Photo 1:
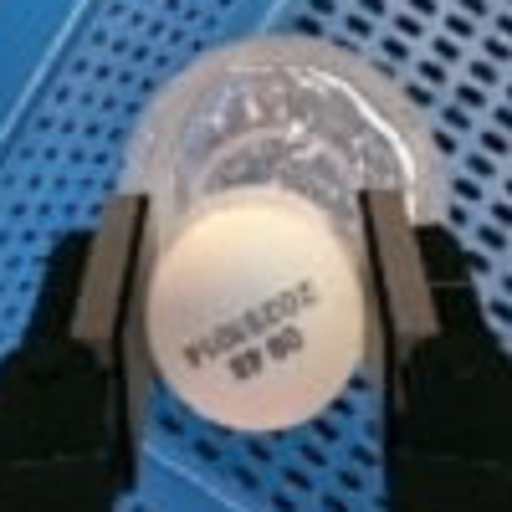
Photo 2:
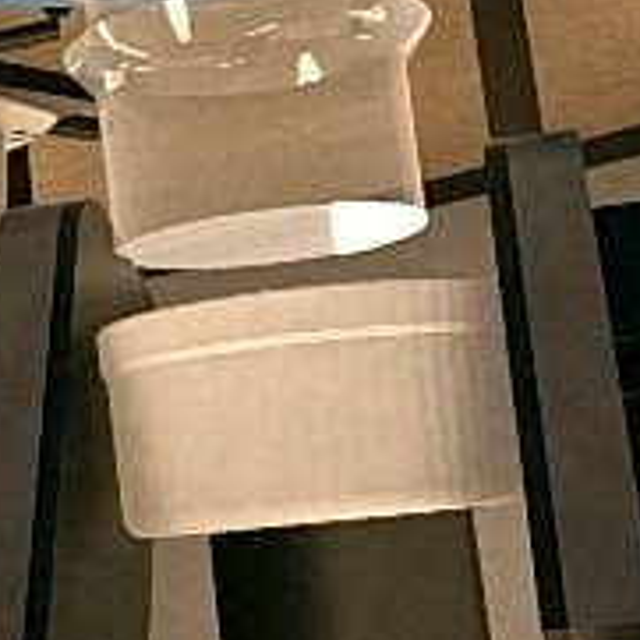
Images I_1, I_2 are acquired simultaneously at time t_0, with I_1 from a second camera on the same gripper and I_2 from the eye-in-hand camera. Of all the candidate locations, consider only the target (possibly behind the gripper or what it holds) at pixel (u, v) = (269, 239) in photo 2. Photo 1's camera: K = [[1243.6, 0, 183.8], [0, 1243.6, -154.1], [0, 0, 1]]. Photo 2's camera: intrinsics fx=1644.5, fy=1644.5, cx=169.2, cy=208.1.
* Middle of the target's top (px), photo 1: (277, 234)
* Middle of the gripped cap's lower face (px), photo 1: (256, 295)
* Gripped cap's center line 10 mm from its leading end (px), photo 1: (255, 309)
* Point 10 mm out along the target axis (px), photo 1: (276, 244)
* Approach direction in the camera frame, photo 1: [0.09, 0.17, 0.98]
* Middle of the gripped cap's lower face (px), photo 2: (301, 314)
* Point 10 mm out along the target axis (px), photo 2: (284, 364)
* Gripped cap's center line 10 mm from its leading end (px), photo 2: (317, 450)
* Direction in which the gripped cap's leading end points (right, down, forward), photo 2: [-0.10, -0.98, 0.19]
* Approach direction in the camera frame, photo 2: [-0.11, -0.98, 0.19]
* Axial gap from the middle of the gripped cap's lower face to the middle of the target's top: 7 mm
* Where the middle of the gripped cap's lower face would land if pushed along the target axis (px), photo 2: (289, 218)
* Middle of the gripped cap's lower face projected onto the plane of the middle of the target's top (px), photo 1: (258, 286)
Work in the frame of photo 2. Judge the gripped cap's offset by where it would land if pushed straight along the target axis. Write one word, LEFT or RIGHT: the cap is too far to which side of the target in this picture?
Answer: RIGHT
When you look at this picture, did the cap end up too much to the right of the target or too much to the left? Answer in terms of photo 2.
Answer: right
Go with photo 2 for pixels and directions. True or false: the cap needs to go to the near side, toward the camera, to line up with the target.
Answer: False
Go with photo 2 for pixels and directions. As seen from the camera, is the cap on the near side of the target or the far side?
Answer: near
